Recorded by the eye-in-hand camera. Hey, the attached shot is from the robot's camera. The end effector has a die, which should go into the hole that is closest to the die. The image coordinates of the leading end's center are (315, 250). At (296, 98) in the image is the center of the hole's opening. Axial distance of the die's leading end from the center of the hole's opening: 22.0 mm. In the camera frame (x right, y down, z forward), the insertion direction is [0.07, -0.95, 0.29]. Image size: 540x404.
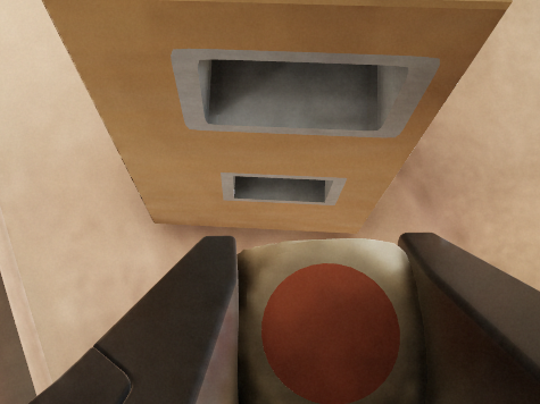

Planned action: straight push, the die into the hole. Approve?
Not yet. Swing the die's back end 5° left, pivoting on its leading end. Move the die 2.8 mm left and 5.3 mm away from the camera. Then guide it straight in.
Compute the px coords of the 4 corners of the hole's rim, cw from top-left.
(196, 58), (412, 65), (379, 131), (205, 124)
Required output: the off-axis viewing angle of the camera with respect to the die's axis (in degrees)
81°
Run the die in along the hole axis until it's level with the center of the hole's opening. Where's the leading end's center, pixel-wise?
(318, 85)
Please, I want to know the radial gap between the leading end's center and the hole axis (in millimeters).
6.0 mm
